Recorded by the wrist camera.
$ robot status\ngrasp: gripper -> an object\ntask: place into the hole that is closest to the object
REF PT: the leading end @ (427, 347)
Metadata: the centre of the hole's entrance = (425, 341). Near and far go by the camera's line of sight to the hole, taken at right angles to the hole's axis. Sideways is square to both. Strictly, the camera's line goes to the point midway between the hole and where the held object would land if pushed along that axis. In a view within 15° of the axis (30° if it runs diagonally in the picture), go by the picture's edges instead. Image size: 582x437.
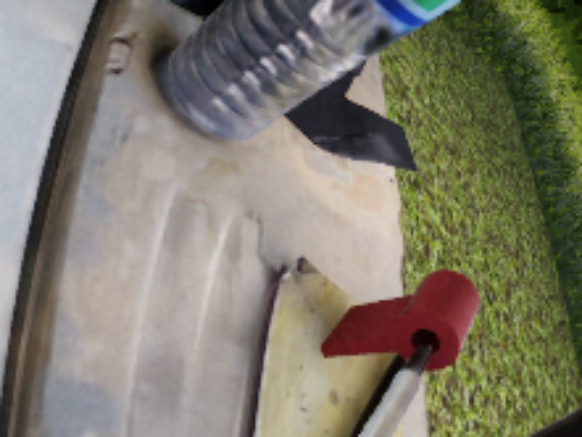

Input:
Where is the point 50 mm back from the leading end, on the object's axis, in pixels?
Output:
(379, 425)
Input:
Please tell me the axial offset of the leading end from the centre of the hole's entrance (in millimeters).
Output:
2 mm
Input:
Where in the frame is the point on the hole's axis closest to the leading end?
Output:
(424, 344)
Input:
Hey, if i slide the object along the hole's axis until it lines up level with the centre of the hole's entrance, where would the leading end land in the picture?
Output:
(429, 344)
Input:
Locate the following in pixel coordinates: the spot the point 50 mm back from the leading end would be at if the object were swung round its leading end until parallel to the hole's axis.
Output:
(386, 425)
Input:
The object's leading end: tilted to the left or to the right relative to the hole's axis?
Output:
right
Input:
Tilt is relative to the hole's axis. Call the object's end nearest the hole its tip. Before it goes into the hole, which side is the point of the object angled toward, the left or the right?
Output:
It's angled toward the right.
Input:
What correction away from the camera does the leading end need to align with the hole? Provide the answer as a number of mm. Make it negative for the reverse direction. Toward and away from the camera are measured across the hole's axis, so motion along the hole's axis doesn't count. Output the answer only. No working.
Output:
0
